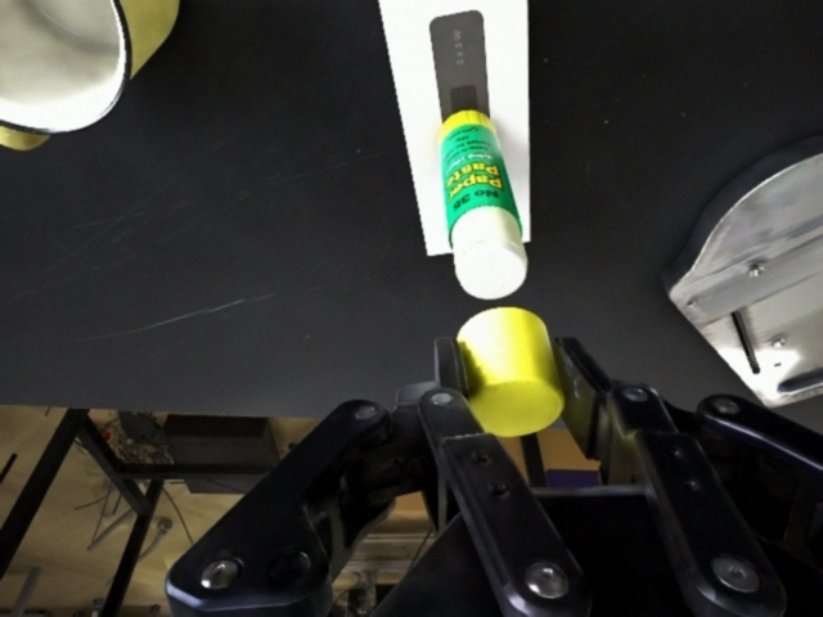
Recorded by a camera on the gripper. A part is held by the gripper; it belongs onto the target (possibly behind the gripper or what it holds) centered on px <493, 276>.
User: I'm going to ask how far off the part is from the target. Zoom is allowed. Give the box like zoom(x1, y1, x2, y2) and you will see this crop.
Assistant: zoom(400, 210, 690, 500)
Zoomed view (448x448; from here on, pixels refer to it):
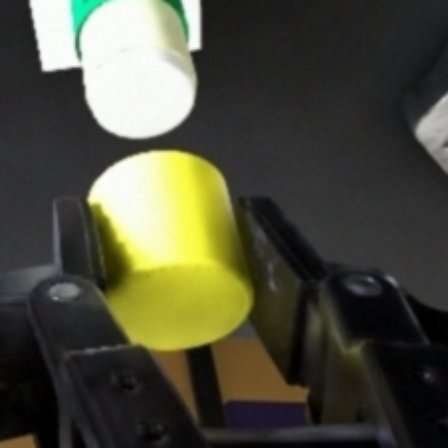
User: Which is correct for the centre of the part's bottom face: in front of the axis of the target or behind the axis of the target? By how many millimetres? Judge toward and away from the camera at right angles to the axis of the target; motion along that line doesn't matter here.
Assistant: behind, 4.7 mm
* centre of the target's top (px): (143, 102)
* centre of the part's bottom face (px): (156, 200)
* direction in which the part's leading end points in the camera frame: [0.00, -0.69, 0.73]
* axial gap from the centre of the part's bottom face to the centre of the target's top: 27.0 mm
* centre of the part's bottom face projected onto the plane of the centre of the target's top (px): (141, 117)
